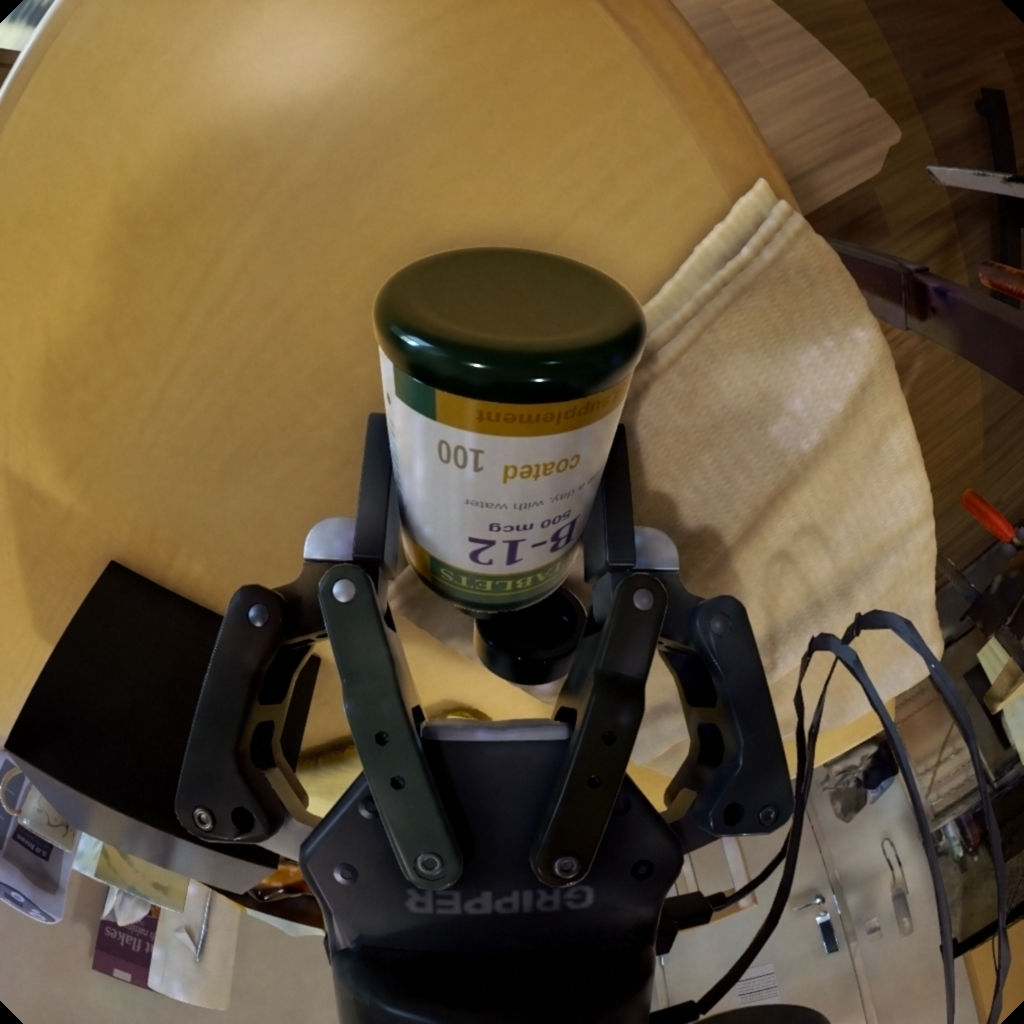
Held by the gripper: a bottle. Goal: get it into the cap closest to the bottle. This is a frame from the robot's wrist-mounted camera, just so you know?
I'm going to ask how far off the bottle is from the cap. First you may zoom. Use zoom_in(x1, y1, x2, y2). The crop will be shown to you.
zoom_in(100, 230, 720, 850)
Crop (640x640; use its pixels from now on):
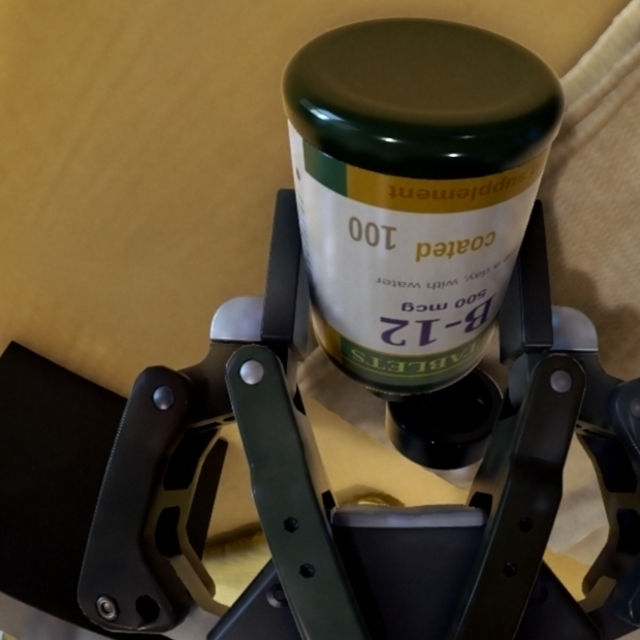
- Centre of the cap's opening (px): (446, 397)
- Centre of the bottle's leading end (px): (399, 359)
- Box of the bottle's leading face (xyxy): [351, 320, 447, 402]
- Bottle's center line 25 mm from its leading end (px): (403, 312)
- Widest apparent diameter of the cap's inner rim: 93 px
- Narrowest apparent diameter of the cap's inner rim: 69 px
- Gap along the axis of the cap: 13.1 mm
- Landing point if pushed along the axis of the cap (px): (398, 387)
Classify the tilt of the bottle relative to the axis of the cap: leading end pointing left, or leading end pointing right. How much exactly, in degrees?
2° left
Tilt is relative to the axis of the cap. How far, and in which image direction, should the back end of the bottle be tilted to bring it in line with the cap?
2° to the left
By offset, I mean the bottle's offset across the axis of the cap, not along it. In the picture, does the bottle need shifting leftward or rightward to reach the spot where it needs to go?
It needs shifting rightward.
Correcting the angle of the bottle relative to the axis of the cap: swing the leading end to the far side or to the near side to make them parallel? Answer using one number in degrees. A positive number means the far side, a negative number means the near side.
-15
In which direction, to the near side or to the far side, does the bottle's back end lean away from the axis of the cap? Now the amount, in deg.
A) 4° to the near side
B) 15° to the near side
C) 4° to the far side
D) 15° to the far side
B
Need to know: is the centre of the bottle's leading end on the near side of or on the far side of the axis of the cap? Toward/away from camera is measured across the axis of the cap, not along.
Far side
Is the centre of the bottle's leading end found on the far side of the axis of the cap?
Yes
